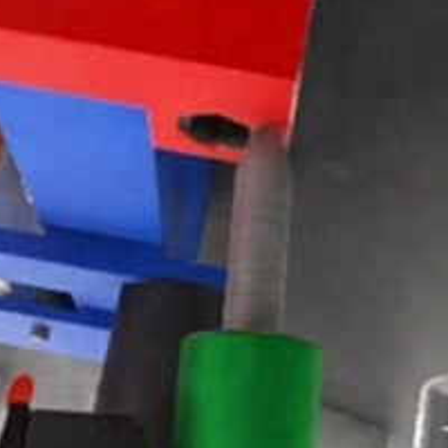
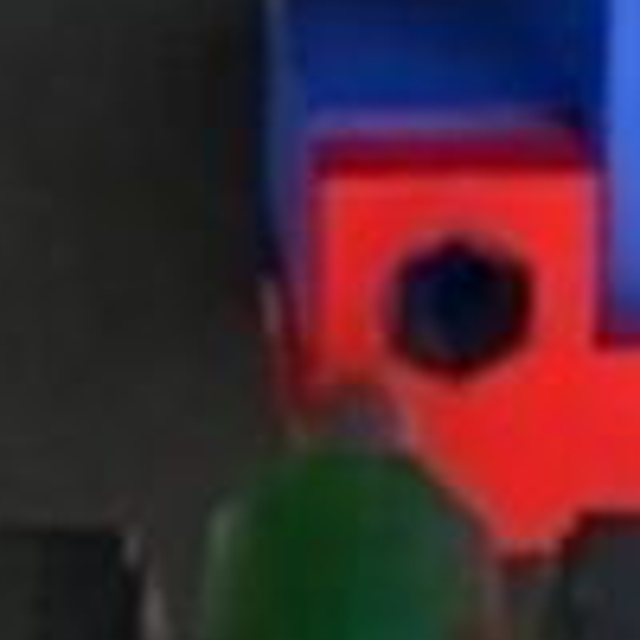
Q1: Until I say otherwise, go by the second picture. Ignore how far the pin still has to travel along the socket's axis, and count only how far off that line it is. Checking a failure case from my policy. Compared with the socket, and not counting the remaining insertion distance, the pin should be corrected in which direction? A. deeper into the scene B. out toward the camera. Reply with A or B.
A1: B

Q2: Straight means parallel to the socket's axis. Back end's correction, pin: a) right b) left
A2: a

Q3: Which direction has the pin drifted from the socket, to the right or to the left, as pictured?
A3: It has drifted to the left.

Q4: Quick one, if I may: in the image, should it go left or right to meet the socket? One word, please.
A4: right

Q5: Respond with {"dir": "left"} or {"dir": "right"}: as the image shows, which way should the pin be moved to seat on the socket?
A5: {"dir": "right"}

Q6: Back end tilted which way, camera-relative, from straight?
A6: Toward the camera.

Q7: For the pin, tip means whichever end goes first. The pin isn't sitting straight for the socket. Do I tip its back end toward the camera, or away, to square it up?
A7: Away

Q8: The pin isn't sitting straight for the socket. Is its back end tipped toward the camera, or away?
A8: Toward
